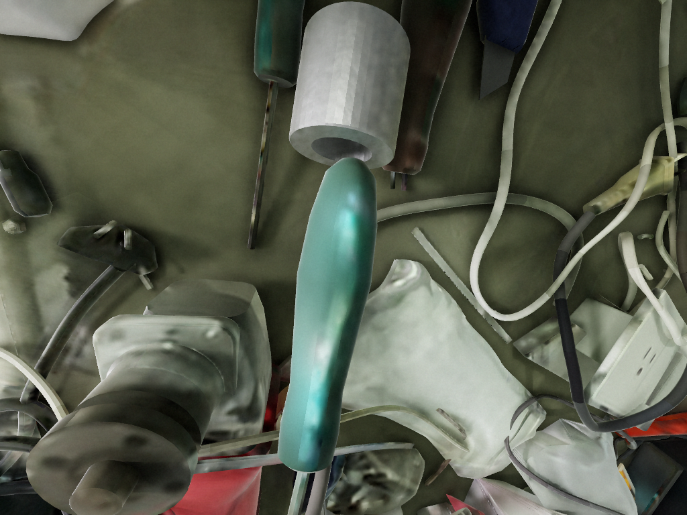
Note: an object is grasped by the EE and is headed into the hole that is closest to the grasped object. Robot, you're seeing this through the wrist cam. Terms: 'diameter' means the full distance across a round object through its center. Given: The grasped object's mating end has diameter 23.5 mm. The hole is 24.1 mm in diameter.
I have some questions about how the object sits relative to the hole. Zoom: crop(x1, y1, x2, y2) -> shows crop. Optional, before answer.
crop(200, 110, 480, 390)
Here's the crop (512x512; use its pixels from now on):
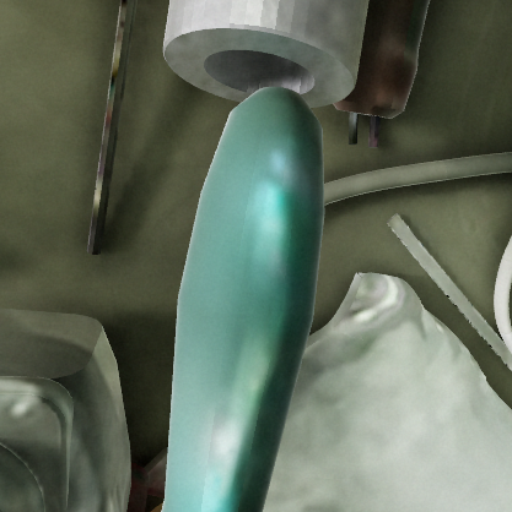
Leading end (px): (282, 96)
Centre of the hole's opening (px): (259, 75)
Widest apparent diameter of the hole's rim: 112 px
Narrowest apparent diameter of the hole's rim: 43 px
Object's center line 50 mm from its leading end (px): (243, 310)
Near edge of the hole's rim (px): (261, 51)
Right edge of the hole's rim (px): (314, 85)
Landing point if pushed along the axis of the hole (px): (283, 90)

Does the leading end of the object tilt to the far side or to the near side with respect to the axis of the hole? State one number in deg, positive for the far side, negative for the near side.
+10

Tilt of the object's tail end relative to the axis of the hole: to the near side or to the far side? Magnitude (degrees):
Near side, 10°

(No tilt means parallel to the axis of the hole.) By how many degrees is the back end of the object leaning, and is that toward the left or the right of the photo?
2°, toward the left.

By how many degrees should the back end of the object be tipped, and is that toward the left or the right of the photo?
2°, toward the right.

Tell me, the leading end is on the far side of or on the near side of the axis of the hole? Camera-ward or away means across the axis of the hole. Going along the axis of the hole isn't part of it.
Far side

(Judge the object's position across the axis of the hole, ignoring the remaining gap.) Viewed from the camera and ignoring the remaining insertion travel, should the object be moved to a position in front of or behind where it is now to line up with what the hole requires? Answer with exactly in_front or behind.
in_front
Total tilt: 10°
